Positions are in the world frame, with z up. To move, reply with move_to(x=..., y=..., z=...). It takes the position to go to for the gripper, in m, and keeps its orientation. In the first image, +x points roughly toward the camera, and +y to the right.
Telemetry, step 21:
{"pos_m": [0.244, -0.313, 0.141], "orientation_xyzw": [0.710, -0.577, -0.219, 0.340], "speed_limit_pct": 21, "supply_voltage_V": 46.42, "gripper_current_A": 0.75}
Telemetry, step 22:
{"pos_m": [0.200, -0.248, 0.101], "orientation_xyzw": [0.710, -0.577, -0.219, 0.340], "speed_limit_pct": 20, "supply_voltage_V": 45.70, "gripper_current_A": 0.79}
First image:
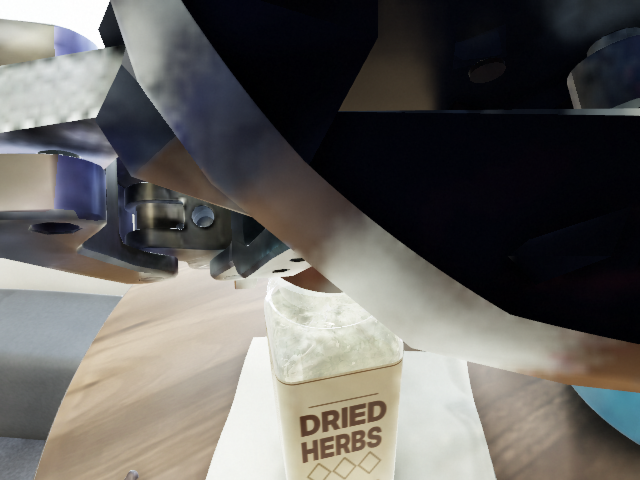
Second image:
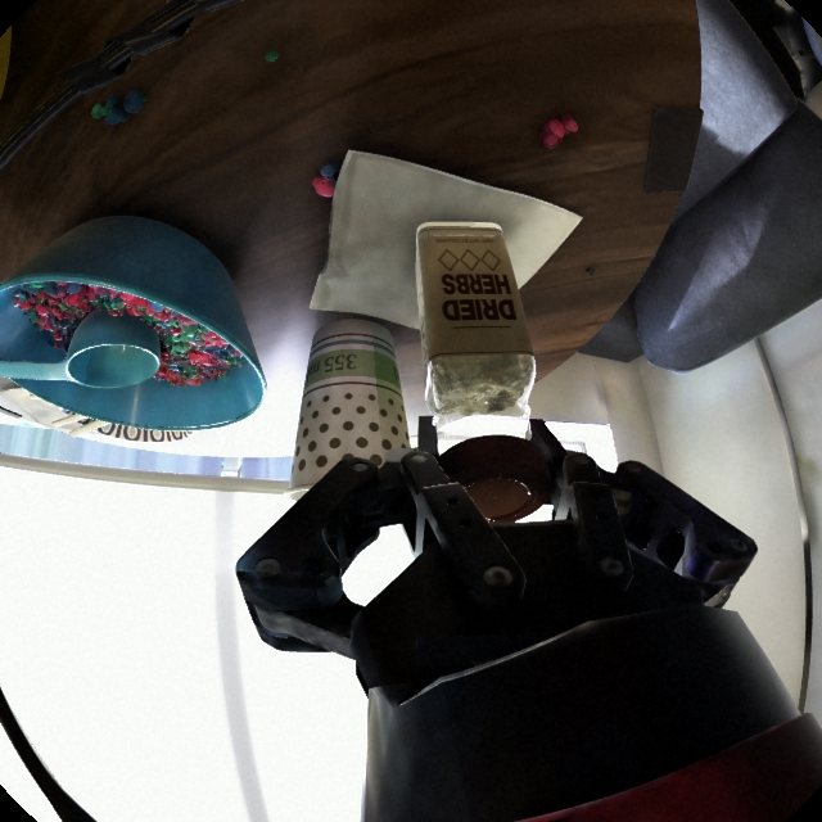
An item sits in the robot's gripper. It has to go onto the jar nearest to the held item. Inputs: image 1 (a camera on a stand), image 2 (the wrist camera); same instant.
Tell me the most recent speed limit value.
20%

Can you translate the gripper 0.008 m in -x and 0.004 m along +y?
move_to(x=0.192, y=-0.244, z=0.101)

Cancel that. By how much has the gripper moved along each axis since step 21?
[-0.044, 0.065, -0.040]

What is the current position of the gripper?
[0.200, -0.248, 0.101]

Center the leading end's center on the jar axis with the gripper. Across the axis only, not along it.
move_to(x=0.199, y=-0.248, z=0.101)
